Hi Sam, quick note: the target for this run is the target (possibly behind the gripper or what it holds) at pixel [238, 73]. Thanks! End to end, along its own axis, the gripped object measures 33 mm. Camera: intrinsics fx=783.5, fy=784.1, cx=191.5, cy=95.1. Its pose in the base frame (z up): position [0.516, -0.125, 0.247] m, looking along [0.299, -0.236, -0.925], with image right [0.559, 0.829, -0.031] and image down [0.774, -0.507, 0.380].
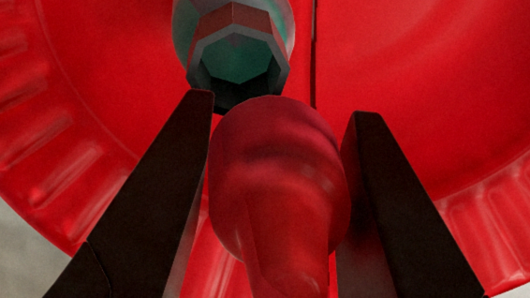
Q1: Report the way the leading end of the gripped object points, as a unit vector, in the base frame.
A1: [-0.04, 0.07, -1.00]
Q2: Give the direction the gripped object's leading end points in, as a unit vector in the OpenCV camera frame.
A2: [0.06, -0.44, 0.89]
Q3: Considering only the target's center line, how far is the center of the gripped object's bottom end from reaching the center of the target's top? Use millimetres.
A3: 8.6 mm
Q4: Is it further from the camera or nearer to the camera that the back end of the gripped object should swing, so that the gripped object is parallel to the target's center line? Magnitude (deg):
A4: 4° nearer
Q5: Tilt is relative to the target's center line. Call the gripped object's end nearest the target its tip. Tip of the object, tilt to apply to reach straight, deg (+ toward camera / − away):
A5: -4°
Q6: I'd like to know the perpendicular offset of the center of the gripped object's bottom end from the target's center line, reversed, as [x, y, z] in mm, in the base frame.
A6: [-11.7, 1.3, 0.0]
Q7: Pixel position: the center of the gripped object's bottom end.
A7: (272, 154)
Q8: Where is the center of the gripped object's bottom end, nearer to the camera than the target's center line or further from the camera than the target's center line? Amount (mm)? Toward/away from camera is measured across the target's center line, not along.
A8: 11.0 mm further
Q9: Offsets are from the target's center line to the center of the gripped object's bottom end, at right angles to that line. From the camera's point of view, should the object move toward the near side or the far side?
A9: Toward the near side.
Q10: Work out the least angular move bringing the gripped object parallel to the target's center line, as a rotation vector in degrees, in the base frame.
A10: [-4, -2, 0]
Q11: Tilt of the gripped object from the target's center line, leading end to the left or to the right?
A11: right
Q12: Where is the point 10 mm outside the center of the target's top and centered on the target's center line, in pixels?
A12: (239, 96)
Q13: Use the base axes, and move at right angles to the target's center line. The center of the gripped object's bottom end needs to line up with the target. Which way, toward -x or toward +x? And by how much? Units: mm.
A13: 11.7 mm -x
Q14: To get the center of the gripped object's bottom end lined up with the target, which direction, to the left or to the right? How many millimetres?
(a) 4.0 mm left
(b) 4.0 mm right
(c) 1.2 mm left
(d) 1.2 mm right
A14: a
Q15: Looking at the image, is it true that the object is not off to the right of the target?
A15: No
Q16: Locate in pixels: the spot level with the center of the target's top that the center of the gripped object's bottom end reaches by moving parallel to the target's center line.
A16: (269, 131)
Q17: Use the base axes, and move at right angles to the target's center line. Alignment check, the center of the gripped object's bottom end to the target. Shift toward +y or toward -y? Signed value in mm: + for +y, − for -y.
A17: +1.3
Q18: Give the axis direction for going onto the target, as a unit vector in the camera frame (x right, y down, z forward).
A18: [0.03, -0.38, 0.92]
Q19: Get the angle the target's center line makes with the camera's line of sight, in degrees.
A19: 21
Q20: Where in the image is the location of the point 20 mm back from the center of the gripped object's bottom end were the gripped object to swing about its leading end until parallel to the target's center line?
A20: (282, 221)
